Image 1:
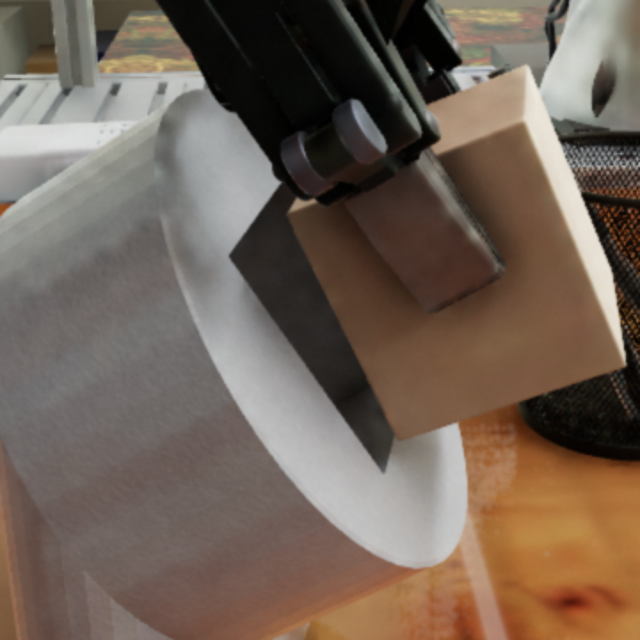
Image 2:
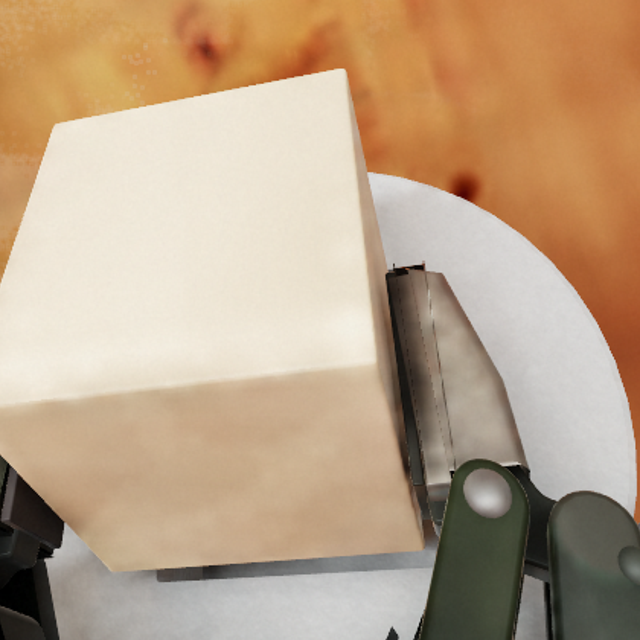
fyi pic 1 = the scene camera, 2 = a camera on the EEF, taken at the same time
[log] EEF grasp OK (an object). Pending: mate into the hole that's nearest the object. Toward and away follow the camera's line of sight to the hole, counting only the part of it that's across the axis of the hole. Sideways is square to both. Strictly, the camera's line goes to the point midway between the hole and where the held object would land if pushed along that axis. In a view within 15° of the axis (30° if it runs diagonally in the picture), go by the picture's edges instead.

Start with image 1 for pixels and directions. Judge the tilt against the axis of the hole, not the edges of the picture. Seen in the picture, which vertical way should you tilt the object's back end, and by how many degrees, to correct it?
Up, 8°

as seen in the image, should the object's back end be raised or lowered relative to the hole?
it should be raised.

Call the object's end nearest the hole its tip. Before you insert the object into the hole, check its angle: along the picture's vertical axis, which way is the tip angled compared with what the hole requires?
Up

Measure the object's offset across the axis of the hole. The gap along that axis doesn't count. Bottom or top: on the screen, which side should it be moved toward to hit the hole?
bottom

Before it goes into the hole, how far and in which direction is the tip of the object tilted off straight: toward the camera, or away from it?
3° toward the camera

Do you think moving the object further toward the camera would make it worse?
No

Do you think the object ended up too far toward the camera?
No

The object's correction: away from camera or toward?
Toward the camera.
